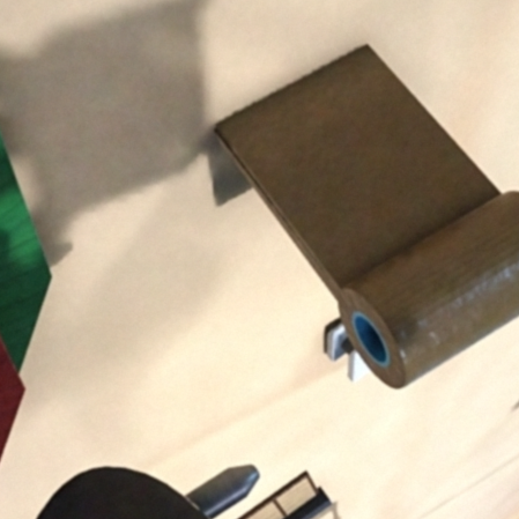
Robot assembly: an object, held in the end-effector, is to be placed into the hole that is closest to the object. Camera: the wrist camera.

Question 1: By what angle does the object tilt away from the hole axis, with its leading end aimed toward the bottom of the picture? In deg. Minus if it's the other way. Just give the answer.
-1
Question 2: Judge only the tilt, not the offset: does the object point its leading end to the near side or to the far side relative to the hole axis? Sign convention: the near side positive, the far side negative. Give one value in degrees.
-1
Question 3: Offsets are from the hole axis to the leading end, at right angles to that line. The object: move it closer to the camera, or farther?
Farther
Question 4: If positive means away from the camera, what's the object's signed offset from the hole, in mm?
-5.8 mm
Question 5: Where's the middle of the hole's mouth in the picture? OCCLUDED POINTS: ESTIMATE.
x=370, y=339
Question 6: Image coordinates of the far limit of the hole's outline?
x=363, y=344
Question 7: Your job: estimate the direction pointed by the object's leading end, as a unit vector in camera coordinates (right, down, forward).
[0.83, -0.52, 0.21]
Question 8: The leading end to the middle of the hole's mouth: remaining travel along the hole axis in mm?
31.5 mm
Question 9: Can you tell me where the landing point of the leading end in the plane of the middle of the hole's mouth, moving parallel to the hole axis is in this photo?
x=406, y=377
